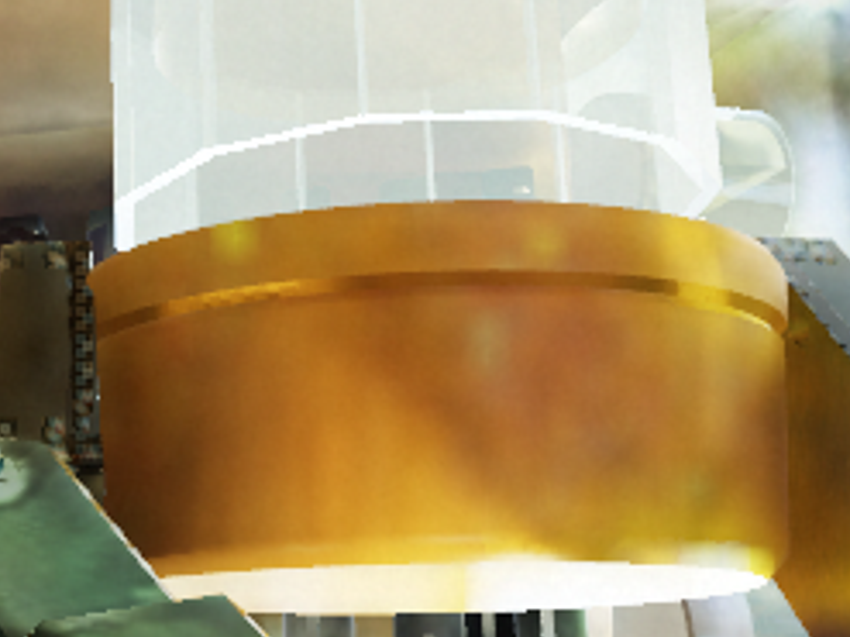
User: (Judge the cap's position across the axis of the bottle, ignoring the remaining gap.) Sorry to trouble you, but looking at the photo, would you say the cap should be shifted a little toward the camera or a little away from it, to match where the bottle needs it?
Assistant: away
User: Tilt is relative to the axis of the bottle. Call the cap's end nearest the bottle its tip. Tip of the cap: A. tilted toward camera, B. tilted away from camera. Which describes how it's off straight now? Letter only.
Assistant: A
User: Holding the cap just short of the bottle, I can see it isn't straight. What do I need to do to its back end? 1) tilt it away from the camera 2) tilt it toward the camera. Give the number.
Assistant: 2
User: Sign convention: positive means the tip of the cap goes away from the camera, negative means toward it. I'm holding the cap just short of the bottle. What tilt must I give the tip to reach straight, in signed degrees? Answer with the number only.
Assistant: 3
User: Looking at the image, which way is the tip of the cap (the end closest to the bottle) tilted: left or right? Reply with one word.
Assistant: right
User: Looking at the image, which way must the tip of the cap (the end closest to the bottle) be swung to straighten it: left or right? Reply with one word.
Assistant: left
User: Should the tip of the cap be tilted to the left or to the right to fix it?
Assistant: The tip should be tilted to the left.
